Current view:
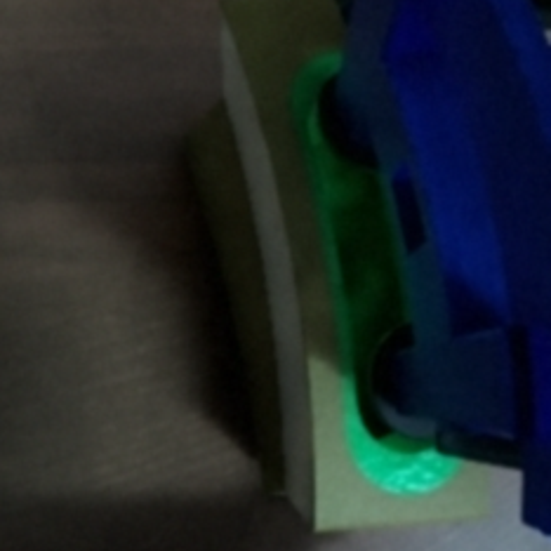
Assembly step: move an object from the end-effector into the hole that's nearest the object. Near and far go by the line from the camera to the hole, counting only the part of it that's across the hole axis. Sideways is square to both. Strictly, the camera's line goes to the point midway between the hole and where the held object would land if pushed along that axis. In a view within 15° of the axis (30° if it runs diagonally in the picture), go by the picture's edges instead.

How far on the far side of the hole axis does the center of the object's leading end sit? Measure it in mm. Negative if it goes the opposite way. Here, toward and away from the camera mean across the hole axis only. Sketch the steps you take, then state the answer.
Leading end at [396, 247], hole at [392, 260]
Gap along the axis ≈ 4.0 mm
Pushed straight in, it lands at [391, 251]
Its miss has a component of 4.0 px away from the camera
Scale that way ≈ 4.15 px/mm
Offset = 4.0 / 4.15 = 1.0 mm
So: 1.0
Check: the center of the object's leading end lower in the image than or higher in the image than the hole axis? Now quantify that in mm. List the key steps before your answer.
Leading end at [396, 247], hole at [392, 260]
Gap along the axis ≈ 4.0 mm
Pushed straight in, it lands at [391, 251]
Its miss has a component of 7.8 px up in the image
Scale that way ≈ 4.98 px/mm
Offset = 7.8 / 4.98 = 1.6 mm
So: higher, 1.6 mm
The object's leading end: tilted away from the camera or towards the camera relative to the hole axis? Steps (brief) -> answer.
If it were straight, the object would be seen about 20° from end-on
It's seen about 18° from end-on
Its tail end leans 20 - 18 = 2° towards the camera, so its leading end points away from the camera
So: away
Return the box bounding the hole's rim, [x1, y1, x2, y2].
[309, 84, 460, 453]
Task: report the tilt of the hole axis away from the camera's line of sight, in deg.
19°
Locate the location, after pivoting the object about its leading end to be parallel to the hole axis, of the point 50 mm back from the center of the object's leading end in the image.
[482, 174]
